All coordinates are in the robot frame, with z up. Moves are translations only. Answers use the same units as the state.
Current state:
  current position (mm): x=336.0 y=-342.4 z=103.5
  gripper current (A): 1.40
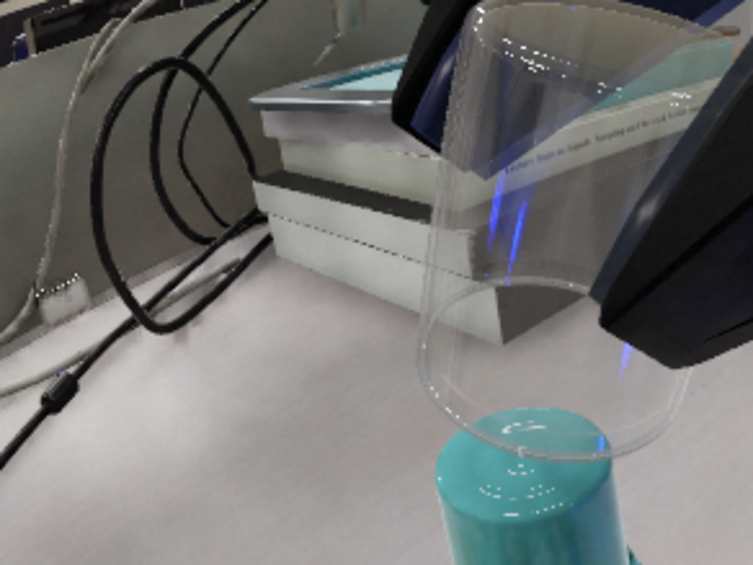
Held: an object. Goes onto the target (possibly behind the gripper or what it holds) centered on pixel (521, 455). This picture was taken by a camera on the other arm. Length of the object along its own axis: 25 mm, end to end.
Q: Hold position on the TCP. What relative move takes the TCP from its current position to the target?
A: x=0.0 y=0.0 z=0.0
